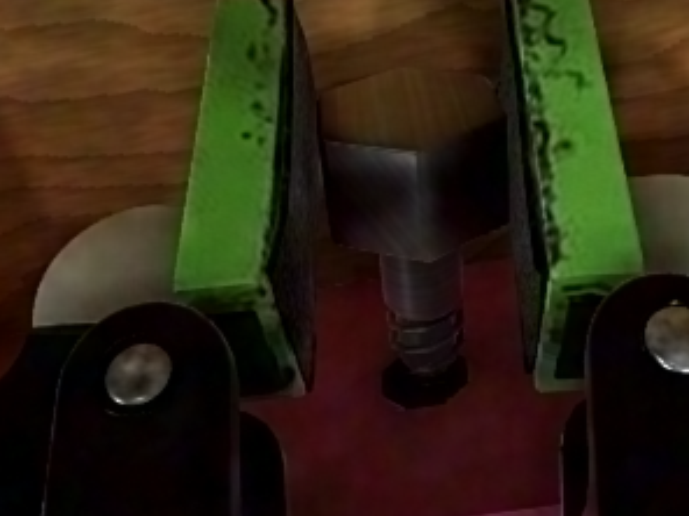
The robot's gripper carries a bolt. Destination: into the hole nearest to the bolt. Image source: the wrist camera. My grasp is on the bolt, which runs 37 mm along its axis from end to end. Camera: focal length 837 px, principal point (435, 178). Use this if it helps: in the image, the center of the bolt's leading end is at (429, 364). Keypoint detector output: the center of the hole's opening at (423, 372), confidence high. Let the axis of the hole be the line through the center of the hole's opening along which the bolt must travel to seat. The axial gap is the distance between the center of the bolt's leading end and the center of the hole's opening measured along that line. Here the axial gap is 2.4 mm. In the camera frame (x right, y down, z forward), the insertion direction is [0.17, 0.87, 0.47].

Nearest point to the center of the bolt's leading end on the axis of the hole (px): (420, 358)
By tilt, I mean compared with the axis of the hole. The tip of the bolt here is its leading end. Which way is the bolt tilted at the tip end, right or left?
Left
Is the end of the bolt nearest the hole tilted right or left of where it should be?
left
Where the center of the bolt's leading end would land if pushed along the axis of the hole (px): (432, 378)
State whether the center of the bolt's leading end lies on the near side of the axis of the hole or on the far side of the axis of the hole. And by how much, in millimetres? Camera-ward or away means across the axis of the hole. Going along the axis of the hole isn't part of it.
Near side, 1.6 mm
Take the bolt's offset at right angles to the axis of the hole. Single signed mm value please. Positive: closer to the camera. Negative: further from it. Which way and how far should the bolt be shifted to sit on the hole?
-1.6
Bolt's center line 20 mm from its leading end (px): (419, 234)
